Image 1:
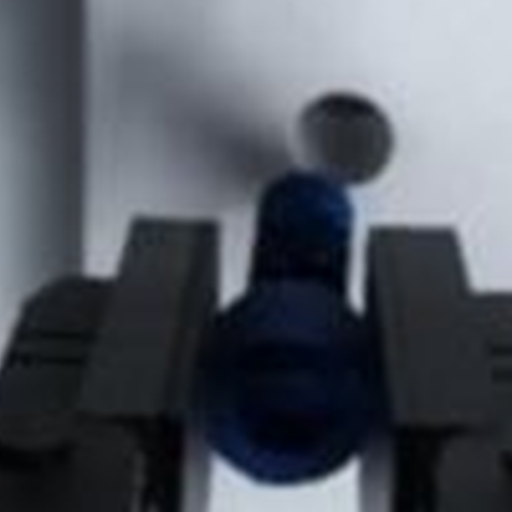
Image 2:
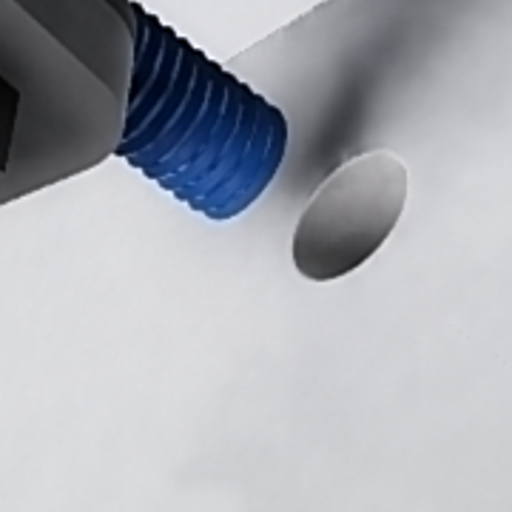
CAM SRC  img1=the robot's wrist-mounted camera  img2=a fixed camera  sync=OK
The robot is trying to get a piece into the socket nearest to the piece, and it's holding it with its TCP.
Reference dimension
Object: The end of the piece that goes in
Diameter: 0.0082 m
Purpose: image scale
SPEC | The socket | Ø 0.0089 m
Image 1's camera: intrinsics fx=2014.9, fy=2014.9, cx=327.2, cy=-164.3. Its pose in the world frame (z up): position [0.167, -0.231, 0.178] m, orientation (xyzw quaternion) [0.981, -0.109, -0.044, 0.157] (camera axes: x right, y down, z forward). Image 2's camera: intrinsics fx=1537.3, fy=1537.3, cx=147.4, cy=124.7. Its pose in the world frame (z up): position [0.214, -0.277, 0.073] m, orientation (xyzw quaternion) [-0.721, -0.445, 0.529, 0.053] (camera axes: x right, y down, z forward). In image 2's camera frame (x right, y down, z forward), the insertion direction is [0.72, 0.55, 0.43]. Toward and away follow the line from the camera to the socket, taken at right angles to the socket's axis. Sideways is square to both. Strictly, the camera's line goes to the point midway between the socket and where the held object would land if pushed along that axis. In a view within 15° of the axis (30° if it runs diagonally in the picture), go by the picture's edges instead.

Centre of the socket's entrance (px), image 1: (341, 141)
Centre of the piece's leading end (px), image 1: (305, 212)
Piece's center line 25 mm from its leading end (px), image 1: (287, 388)
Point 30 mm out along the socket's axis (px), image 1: (322, 330)
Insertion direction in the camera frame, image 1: [0.05, -0.32, 0.95]
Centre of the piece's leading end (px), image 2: (242, 164)
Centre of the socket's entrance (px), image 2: (347, 214)
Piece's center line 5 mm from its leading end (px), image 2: (184, 121)
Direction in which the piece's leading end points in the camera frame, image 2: [0.73, 0.53, 0.43]
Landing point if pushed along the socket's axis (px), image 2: (299, 208)
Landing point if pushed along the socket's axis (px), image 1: (309, 182)

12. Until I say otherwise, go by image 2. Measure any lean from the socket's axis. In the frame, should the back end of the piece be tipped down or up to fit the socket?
up

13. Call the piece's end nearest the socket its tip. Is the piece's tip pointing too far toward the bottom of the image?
No

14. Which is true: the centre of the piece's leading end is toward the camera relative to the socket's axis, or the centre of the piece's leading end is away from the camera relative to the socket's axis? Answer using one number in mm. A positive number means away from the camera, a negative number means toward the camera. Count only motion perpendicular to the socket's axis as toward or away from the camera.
5

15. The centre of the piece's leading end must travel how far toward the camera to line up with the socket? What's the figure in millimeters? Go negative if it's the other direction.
5

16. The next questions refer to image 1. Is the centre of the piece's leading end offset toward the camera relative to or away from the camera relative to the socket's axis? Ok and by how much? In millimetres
Away, 4 mm

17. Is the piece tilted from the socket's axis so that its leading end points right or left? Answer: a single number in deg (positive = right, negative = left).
-0.8

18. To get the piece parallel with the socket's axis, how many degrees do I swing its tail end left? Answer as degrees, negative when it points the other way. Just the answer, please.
0.8
